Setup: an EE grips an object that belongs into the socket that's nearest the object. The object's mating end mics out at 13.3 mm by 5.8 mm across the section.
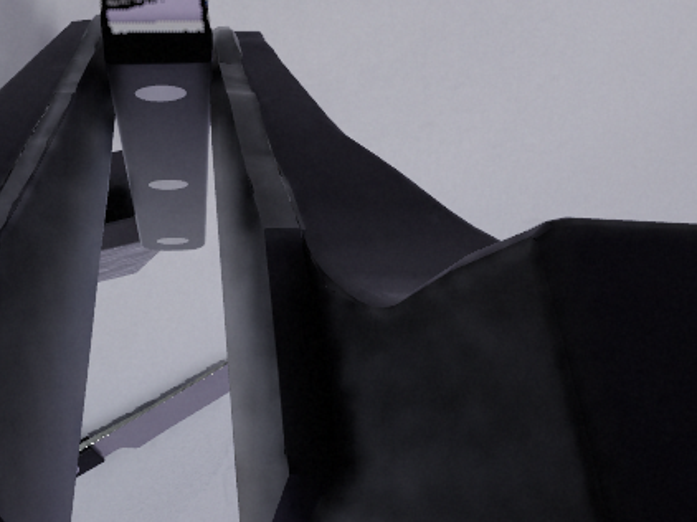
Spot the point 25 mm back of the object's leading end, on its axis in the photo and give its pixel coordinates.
(171, 212)

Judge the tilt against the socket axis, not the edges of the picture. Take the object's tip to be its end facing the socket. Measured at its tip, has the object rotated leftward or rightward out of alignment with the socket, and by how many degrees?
Rightward, 12°

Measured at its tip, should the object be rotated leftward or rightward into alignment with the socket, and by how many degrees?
Leftward, 12°

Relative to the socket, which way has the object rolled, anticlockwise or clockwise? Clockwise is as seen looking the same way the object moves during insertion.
clockwise

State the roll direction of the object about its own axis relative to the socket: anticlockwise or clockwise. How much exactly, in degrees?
14° clockwise

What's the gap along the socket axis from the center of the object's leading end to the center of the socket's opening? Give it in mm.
Can't tell exactly from nearly end-on: probably 0 to 23 mm. A look from the side would help.

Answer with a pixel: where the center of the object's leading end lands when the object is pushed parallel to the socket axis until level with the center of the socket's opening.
(161, 249)

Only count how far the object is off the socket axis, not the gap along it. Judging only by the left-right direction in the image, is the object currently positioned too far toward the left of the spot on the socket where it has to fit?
No

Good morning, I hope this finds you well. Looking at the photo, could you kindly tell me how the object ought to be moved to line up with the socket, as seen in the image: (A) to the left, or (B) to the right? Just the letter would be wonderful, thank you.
A

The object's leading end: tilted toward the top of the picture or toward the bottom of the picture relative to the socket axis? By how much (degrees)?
0°

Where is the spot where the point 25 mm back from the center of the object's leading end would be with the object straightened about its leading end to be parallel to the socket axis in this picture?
(199, 213)

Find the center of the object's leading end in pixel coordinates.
(173, 238)

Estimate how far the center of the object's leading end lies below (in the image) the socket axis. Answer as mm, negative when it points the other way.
10.3

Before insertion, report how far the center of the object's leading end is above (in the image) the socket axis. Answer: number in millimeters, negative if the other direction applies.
-10.3

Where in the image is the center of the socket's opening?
(110, 200)
